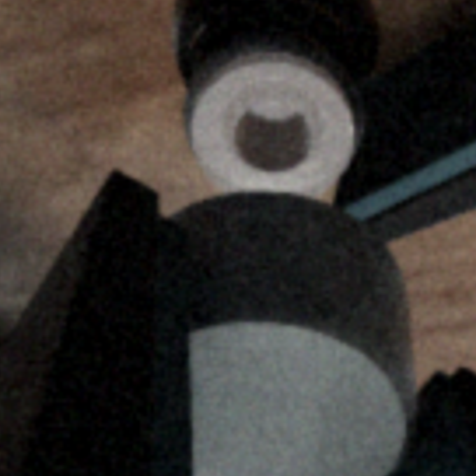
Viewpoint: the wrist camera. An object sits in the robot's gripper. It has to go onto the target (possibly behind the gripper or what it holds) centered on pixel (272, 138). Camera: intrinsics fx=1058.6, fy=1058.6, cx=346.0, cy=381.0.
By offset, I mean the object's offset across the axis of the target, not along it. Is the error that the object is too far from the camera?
Yes
